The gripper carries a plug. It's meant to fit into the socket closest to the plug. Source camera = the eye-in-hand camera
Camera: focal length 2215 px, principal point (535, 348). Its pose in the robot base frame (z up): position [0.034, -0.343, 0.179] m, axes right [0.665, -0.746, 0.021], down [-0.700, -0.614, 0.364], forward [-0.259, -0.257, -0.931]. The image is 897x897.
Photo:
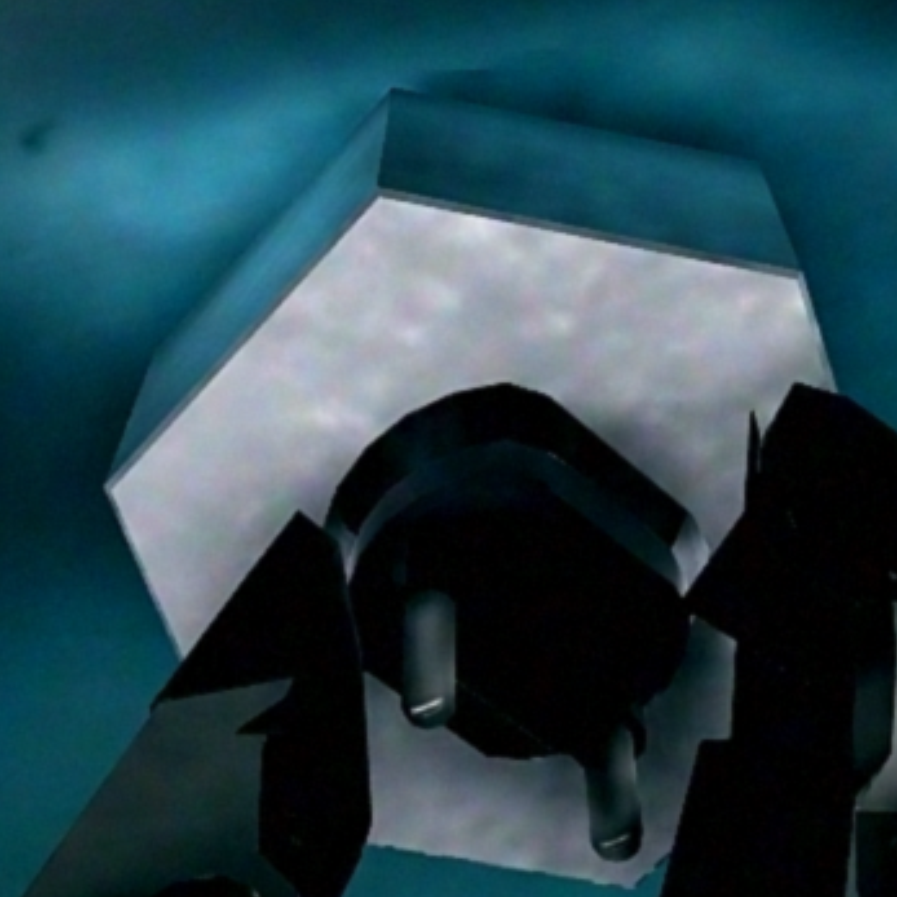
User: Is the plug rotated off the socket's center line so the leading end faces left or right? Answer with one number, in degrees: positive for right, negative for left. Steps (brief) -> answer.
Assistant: Leading end at (516, 582)
20 mm back along its center line: (522, 721)
If it were straight, that would be at (519, 701)
The difference has a component of 2.1 px right
At about 12.93 px/mm, that's 2.1 / 12.93 = 0.2 mm
Its rear end leans asin(0.2 / 20) = 1° that way, so its leading end points left
Answer: -1
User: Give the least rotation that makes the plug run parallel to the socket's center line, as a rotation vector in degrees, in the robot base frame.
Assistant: [-4, 4, 0]
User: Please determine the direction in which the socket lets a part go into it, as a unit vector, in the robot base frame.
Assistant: [0.00, 0.00, -1.00]
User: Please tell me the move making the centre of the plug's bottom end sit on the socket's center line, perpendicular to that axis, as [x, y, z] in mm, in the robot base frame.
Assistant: [-0.1, 0.2, 0.0]
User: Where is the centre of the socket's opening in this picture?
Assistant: (513, 564)
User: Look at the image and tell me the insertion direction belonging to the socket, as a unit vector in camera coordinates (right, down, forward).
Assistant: [-0.02, -0.36, 0.93]
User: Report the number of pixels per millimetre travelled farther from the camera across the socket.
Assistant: 10.3
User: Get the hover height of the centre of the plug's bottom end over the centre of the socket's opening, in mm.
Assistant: 3.3
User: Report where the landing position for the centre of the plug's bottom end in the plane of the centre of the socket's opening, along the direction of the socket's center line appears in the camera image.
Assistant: (515, 564)
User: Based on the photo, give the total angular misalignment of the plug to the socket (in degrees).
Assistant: 5
